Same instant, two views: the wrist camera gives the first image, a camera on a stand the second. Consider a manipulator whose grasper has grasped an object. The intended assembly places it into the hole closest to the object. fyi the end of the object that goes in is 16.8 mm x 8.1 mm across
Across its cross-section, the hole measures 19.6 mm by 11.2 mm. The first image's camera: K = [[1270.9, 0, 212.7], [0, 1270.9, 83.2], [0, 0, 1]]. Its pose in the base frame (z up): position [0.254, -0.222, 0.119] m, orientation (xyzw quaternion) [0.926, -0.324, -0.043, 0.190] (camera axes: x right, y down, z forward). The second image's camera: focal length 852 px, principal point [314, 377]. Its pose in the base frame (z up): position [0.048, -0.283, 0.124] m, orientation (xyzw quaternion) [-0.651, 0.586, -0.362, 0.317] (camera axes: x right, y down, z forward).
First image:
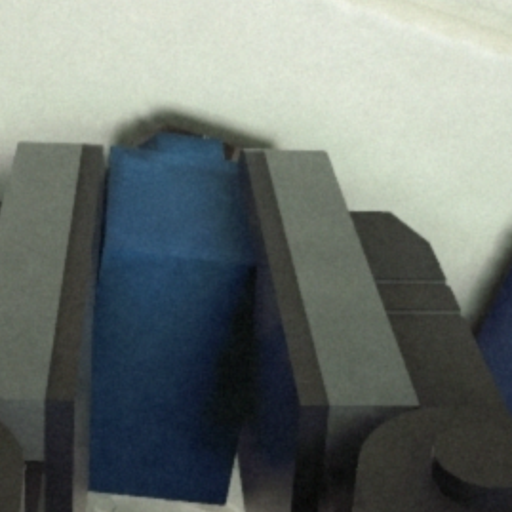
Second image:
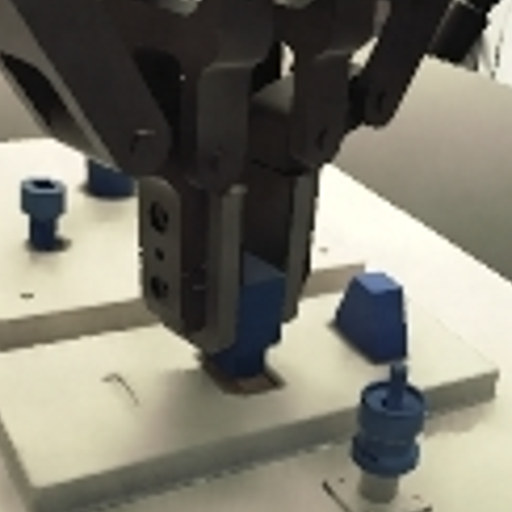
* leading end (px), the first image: [165, 216]
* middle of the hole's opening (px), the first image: [167, 229]
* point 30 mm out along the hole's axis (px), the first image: [171, 435]
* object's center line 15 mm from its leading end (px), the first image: [167, 301]
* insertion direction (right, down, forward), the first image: [-0.04, -0.38, 0.92]
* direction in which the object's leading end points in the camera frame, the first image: [-0.05, -0.37, 0.93]
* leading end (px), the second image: [231, 362]
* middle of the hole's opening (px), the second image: [237, 367]
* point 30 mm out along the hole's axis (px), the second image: [243, 251]
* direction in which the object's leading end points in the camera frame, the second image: [-0.09, 0.85, 0.53]
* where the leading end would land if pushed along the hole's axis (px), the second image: [231, 365]
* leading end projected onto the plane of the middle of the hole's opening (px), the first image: [165, 212]
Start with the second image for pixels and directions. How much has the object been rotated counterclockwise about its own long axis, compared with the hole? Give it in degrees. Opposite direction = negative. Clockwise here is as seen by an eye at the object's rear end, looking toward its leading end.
10
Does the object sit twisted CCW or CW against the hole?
It sits twisted 10° CCW.
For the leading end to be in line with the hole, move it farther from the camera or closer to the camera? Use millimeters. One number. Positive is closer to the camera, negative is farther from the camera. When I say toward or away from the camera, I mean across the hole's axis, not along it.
1.1
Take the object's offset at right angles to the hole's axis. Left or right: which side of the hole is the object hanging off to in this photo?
left
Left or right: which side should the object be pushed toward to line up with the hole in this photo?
right
